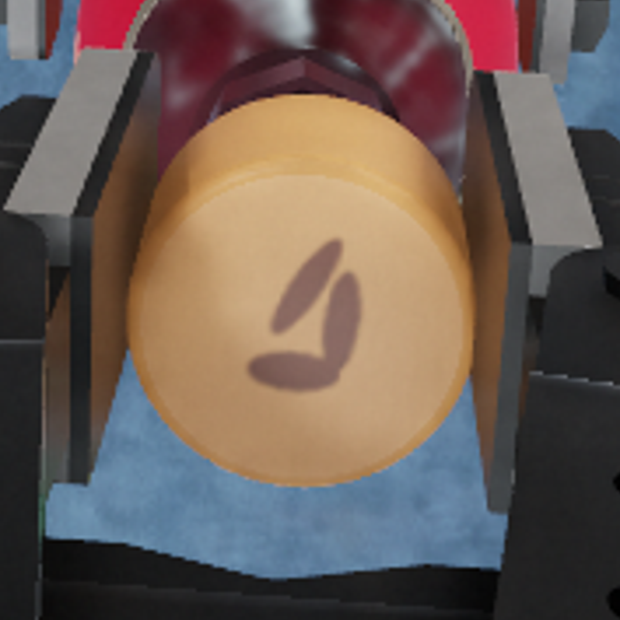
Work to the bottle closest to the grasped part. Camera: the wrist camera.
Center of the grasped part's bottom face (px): [305, 248]
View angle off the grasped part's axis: 22°
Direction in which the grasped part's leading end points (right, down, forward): [0.04, -0.16, 0.99]

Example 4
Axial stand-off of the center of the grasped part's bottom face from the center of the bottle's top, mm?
Hard to tell when looking along the axis: about 22 to 42 mm. A side view would help.
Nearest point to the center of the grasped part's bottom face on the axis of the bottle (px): [301, 255]
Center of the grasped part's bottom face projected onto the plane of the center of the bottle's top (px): [301, 182]

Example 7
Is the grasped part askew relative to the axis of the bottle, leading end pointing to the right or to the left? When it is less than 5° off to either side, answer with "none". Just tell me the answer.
none

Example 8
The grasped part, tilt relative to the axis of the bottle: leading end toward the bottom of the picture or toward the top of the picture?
Up

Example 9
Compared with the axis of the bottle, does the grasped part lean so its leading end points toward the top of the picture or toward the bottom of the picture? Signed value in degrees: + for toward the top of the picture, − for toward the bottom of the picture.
7
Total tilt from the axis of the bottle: 8°
